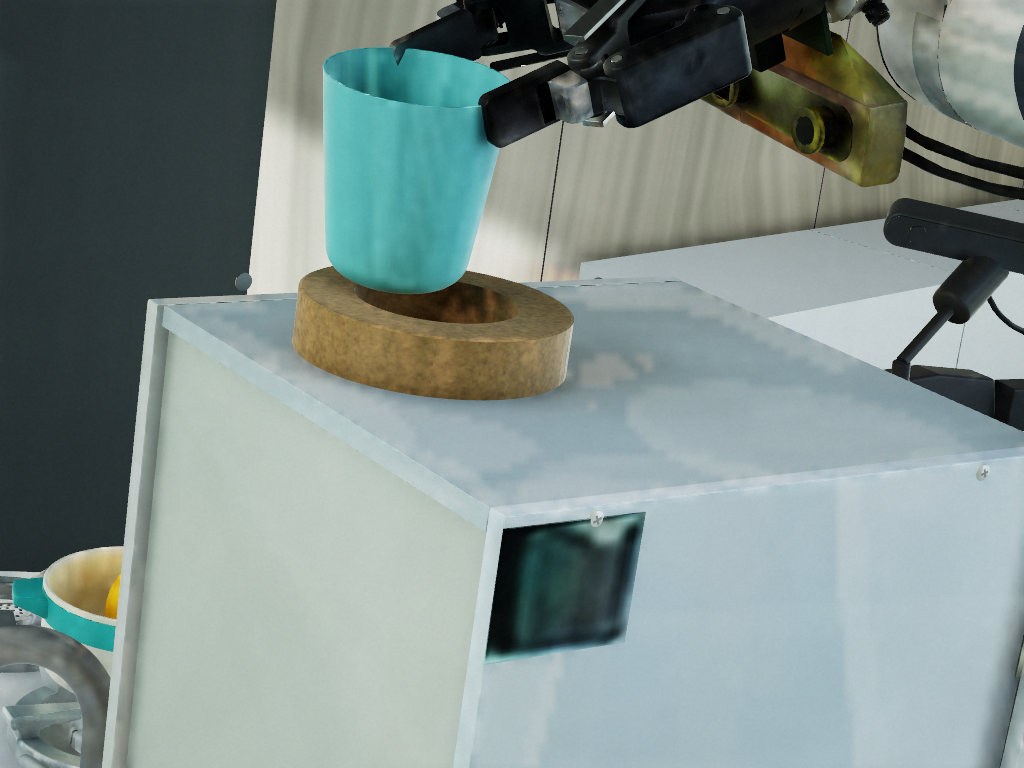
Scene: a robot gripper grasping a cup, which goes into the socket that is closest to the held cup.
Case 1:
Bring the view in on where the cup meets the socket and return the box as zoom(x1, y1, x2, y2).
zoom(160, 0, 650, 490)
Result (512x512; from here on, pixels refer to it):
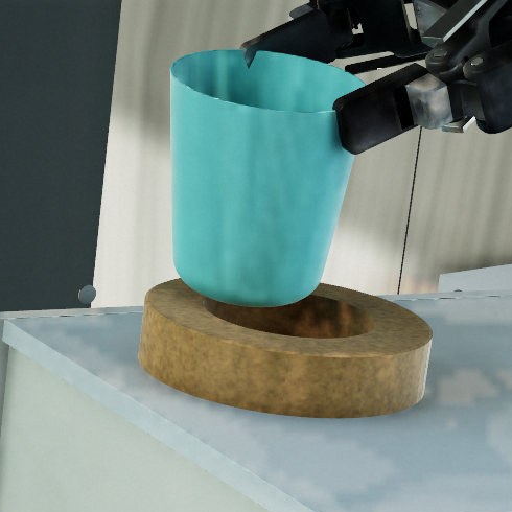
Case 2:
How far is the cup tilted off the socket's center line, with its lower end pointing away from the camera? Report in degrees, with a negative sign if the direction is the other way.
7.2
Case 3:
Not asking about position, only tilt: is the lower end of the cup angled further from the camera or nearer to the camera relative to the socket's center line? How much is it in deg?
7.2° further
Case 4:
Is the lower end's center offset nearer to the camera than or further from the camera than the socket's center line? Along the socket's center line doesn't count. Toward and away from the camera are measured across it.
further
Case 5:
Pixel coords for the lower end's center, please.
(245, 286)
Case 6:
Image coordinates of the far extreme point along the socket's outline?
(291, 291)
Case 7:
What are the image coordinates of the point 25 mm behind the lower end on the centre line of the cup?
(252, 226)
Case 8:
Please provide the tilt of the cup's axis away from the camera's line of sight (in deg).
68.5
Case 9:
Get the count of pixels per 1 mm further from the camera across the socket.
0.7
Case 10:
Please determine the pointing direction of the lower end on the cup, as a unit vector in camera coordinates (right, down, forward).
[-0.13, 0.90, 0.40]
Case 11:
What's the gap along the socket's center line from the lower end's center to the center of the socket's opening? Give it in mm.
4.0 mm
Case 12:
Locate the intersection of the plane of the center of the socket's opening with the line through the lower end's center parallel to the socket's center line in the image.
(244, 296)
